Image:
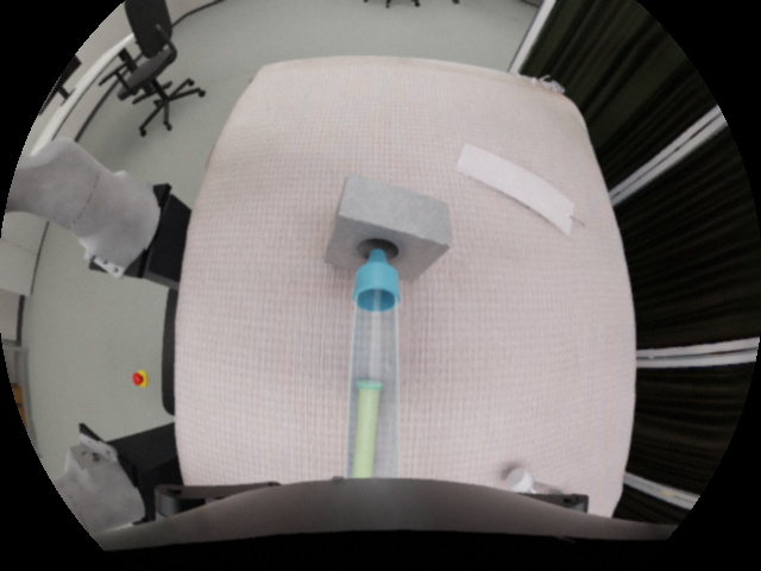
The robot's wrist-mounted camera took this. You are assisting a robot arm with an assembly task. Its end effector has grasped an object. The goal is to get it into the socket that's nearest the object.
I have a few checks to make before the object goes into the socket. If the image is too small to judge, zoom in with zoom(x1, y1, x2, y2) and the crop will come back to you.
zoom(260, 200, 470, 410)
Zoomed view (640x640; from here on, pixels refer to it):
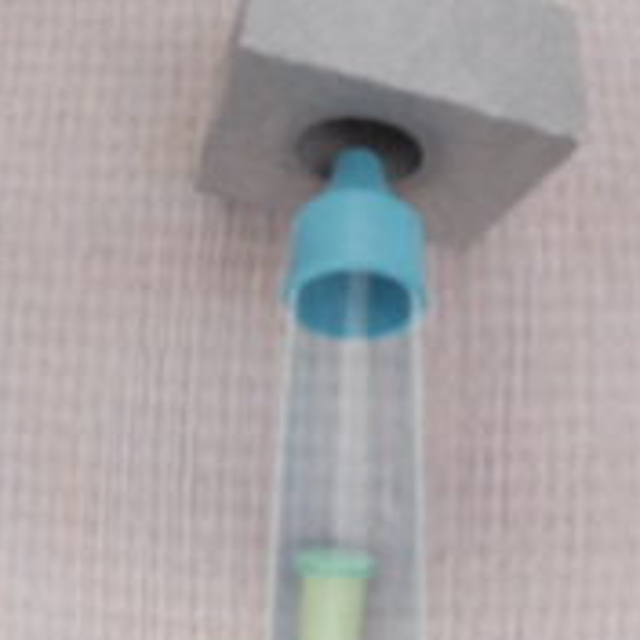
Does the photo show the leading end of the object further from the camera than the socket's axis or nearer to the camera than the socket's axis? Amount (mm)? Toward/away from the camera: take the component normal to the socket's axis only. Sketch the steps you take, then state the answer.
Leading end at (358,160), socket at (358,154)
Gap along the axis ≈ 1.7 mm
Pushed straight in, it lands at (358,155)
Its miss has a component of 0.9 px further from the camera
Scale that way ≈ 1.92 px/mm
Offset = 0.9 / 1.92 = 0.5 mm
So: 0.5 mm further
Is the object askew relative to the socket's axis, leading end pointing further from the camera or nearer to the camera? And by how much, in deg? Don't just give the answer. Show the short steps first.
If it were straight, the object would be seen about 58° from end-on
It's seen about 46° from end-on
Its rear end leans 58 - 46 = 12° nearer to the camera, so its leading end points further from the camera
So: 12 degrees further
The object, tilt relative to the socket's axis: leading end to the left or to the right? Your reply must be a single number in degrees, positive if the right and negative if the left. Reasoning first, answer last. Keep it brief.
Leading end at (358,160)
50 mm back along its center line: (353,313)
If it were straight, that would be at (342,331)
The difference has a component of 9.0 px to the right
At about 4.15 px/mm, that's 9.0 / 4.15 = 2.2 mm
Its rear end leans asin(2.2 / 50) = 3° that way, so its leading end points to the left
So: -3
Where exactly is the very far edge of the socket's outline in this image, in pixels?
(355,185)
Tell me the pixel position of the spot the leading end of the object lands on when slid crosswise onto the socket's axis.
(357,159)
